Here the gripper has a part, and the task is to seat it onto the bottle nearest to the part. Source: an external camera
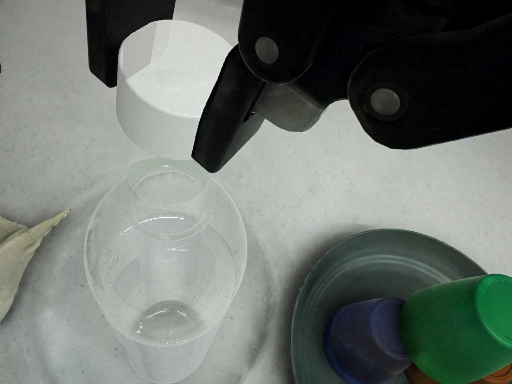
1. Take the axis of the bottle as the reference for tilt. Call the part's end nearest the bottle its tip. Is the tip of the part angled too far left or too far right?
Too far left

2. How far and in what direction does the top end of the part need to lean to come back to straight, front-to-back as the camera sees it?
3° away from the camera

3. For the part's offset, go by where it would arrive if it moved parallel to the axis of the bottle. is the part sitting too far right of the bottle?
yes

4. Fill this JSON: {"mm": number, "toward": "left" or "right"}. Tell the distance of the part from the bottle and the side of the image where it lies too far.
{"mm": 1.2, "toward": "right"}

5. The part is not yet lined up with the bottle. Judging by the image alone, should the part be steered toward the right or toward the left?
Toward the left

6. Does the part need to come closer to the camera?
Yes.

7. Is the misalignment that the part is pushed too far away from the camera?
Yes
